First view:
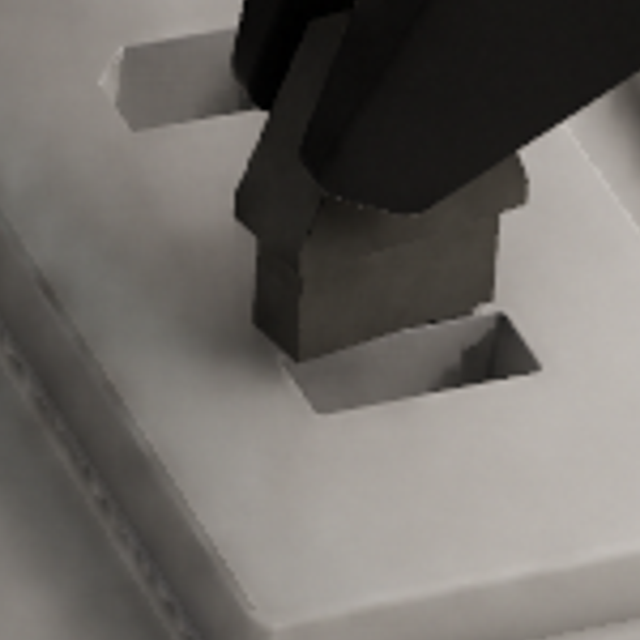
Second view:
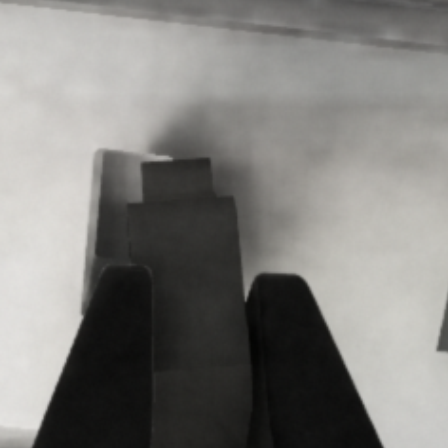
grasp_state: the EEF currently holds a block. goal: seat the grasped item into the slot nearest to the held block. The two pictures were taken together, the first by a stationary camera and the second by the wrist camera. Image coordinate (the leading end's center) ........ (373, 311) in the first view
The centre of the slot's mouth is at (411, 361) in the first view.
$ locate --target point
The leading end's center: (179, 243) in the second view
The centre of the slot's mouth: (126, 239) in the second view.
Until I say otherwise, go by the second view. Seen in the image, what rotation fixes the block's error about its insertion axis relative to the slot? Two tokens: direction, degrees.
clockwise 8

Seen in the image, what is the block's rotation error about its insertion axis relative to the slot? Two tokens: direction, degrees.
anticlockwise 8

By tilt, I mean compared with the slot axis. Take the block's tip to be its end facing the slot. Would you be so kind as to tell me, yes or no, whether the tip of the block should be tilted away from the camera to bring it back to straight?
No

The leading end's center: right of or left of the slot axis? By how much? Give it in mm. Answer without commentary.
right, 5 mm

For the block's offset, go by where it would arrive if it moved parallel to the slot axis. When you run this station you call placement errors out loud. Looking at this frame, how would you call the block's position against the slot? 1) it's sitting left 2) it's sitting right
2

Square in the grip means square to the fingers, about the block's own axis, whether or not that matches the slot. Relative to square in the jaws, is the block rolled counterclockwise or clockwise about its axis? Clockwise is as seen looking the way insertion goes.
counterclockwise

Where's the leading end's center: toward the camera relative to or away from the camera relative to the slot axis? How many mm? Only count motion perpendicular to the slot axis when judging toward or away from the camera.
toward, 1 mm

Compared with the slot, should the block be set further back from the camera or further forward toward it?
Further back

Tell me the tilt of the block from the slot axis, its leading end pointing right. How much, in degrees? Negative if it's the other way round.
-7

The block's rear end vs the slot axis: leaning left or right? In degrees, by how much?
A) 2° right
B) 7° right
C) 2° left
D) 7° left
B

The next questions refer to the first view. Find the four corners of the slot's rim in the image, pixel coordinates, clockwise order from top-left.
(277, 353), (503, 309), (544, 370), (317, 415)

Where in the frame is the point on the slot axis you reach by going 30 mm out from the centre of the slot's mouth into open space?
(463, 62)

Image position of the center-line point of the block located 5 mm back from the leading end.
(377, 258)

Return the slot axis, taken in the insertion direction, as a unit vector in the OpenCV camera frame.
[-0.16, 0.75, 0.64]

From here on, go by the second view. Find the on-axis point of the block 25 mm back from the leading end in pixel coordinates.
(196, 411)

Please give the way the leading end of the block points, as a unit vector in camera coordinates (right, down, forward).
[-0.08, -0.41, 0.91]

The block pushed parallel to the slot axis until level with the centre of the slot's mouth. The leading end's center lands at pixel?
(180, 237)

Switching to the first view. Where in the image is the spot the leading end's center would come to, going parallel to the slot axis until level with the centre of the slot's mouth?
(371, 322)
